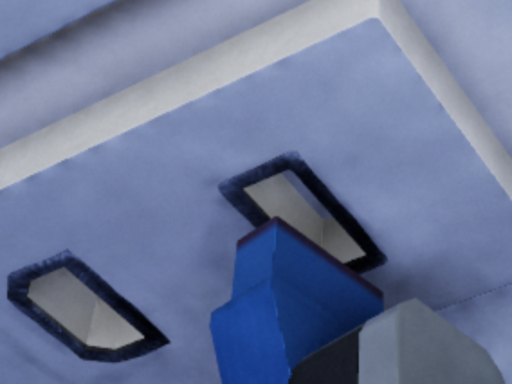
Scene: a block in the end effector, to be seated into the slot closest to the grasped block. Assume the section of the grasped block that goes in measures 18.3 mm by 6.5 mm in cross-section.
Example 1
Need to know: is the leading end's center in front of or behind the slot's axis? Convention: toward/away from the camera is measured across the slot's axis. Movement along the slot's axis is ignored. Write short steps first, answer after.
Leading end at [311, 267], slot at [306, 224]
Gap along the axis ≈ 12.1 mm
Pushed straight in, it lands at [315, 192]
Its miss has a component of 32.4 px toward the viewer
Scale that way ≈ 5.37 px/mm
Offset = 32.4 / 5.37 = 6.0 mm
=> In front

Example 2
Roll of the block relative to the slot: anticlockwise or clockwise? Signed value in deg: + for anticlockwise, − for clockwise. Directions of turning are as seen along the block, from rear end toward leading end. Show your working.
Across its leading end, its midline runs from [256, 228] to [363, 304]
Matched to the slot, that would run from [268, 221] to [351, 310]
So it's rolled about 11° anticlockwise
=> 11
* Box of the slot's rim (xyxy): [239, 168, 370, 276]
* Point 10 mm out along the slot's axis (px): [302, 285]
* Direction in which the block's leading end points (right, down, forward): [-0.01, -0.63, 0.78]
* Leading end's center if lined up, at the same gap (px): [302, 299]
